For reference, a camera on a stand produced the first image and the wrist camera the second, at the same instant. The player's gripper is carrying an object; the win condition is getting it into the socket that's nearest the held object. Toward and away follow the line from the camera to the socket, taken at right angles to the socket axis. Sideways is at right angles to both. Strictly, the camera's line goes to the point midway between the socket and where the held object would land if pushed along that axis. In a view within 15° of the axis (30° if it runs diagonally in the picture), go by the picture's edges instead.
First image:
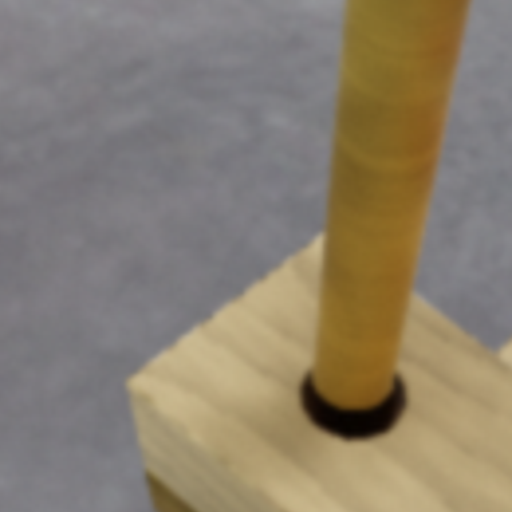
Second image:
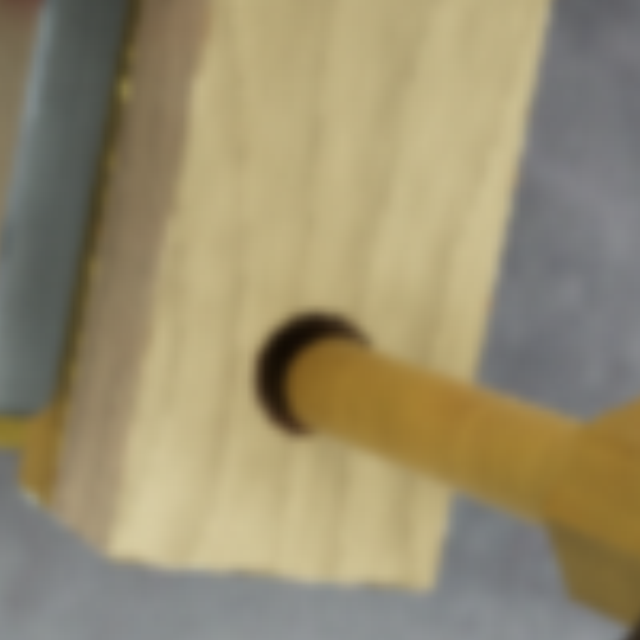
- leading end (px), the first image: (351, 385)
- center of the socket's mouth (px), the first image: (354, 395)
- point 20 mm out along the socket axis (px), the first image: (370, 201)
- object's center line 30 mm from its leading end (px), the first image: (398, 61)
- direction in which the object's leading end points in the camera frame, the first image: [-0.14, 0.48, 0.86]
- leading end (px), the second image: (323, 382)
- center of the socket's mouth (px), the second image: (315, 375)
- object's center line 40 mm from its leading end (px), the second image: (625, 499)
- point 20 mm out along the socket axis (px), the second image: (444, 446)
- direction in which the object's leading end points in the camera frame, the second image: [-0.54, -0.18, 0.82]
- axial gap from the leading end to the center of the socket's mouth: 1 mm
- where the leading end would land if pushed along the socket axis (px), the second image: (316, 378)
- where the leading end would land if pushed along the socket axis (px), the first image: (350, 394)
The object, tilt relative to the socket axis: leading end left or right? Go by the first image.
left
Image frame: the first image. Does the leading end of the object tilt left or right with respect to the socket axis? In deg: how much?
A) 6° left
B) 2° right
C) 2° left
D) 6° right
C
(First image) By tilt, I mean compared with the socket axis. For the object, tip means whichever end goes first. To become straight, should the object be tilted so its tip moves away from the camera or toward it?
It should be tilted so its tip moves toward the camera.
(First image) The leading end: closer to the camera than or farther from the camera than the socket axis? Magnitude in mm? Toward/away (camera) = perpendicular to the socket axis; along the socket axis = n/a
0 mm
